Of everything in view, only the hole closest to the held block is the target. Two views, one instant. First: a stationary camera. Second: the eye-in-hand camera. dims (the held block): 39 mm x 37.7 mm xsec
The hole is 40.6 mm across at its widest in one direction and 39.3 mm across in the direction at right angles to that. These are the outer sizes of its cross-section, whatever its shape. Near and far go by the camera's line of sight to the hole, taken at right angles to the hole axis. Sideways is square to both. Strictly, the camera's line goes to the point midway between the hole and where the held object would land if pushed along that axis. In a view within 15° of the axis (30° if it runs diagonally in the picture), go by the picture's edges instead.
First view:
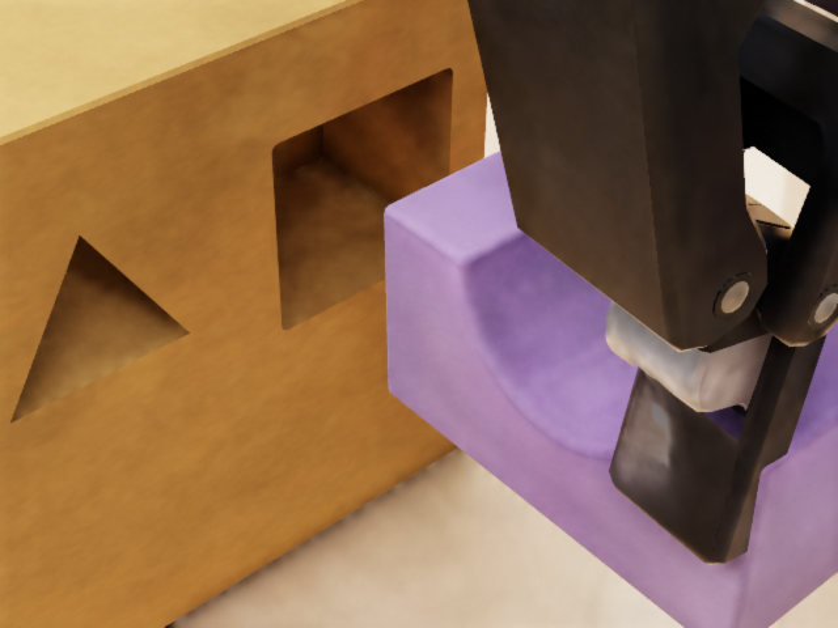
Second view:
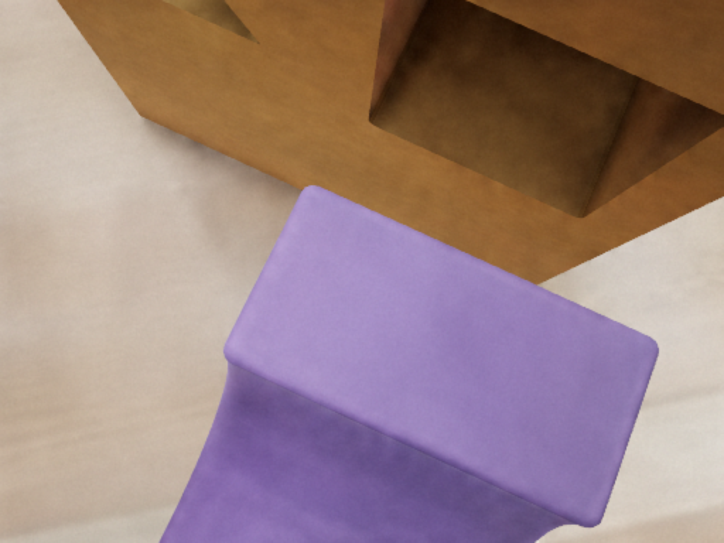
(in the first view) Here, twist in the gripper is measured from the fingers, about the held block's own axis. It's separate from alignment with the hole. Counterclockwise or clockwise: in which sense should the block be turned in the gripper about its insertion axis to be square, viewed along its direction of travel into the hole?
Clockwise
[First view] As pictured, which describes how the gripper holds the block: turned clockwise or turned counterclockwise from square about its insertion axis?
It's held turned counterclockwise from square.
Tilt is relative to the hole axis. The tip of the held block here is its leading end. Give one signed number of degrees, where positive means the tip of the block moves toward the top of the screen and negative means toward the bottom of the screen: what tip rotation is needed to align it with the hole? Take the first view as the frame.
2
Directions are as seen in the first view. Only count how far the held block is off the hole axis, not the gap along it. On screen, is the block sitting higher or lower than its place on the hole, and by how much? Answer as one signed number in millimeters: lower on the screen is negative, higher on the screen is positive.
+3 mm
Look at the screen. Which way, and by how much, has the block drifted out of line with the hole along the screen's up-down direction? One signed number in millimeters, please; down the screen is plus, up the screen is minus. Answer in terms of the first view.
-3 mm
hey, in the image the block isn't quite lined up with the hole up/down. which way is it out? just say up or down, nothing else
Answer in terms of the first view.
up
